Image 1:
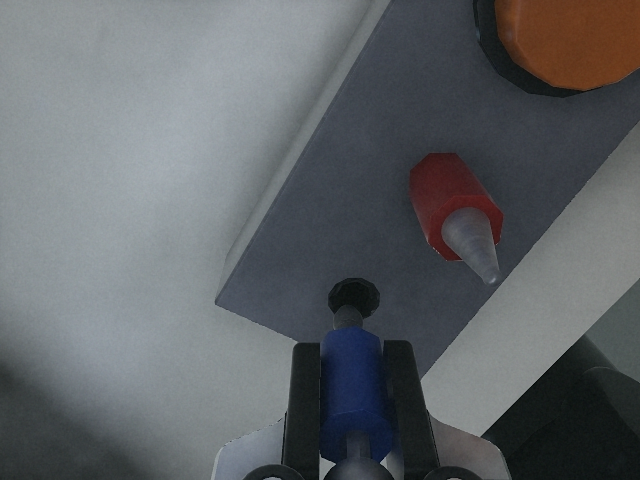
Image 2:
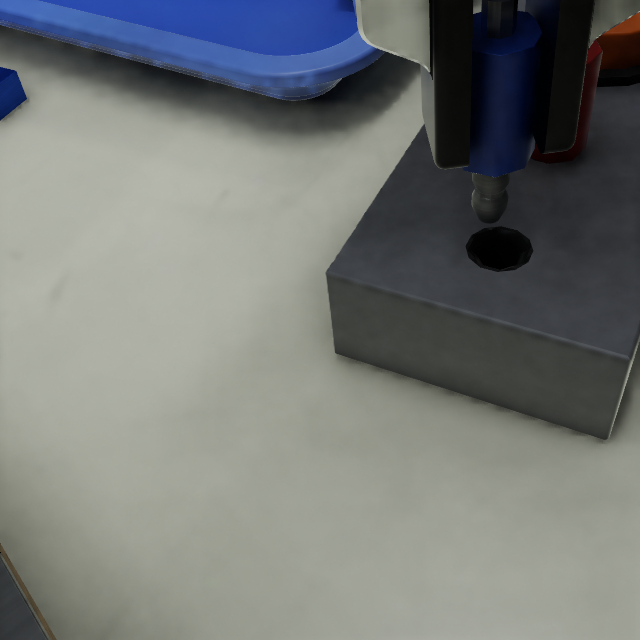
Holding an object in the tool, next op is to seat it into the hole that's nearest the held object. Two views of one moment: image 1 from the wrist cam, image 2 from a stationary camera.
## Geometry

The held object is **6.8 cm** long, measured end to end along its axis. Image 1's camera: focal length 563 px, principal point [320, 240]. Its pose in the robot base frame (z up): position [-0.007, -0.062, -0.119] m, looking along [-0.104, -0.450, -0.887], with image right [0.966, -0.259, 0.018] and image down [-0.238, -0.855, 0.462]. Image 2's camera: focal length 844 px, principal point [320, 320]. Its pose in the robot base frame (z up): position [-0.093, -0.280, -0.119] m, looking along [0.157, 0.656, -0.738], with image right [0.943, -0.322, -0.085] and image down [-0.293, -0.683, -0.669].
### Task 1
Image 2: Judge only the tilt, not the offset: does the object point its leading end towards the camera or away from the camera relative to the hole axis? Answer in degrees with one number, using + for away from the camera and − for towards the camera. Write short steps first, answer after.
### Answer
If it were straight, the object would be seen about 49° from end-on
It's seen about 49° from end-on
Its back end leans 49 - 49 = 0°
So: 0

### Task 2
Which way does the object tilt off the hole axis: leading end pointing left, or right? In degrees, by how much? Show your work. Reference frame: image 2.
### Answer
Leading end at [489, 217]
50 mm back along its center line: [499, 10]
If it were straight, that would be at [506, 9]
The difference has a component of 6.7 px left
At about 5.58 px/mm, that's 6.7 / 5.58 = 1.2 mm
Its back end leans asin(1.2 / 50) = 1° that way, so its leading end points right
So: Right, 1 deg

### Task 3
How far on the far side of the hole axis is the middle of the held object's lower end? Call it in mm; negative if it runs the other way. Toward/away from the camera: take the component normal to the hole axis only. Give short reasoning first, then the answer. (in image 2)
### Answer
Image 2: leading end at [489, 217], hole at [499, 248]
Image 1: leading end at [347, 311], hole at [354, 299]
Let g be the gap along the axis, d the offset away from image 2's camera, and s the offset to the right in image 2
s ≈ -2.9 mm
In image 2 it looks 6.9 mm out along the axis: 0.73 g + 0.68 d + 0.01 s = 6.9
In image 1 it looks 3.0 mm out along the axis: 0.56 g - 0.77 d + 0.32 s = 3.0
Solving: g = 8.5 mm, d = 1.1 mm
So: 1.1
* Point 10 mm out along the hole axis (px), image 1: [356, 319]
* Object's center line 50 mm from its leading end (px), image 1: [356, 456]
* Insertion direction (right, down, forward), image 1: [-0.02, -0.46, 0.89]
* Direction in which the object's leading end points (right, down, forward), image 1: [0.01, -0.46, 0.89]
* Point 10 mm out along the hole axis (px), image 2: [502, 215]
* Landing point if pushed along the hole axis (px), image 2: [486, 244]
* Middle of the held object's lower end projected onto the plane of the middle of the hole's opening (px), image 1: [345, 294]

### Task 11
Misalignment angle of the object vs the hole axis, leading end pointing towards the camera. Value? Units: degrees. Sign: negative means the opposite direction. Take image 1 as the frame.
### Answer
0

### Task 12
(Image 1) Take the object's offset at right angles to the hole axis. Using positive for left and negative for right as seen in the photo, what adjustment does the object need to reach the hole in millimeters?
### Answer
-2.3 mm

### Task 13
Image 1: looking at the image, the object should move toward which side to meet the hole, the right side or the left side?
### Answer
the right side
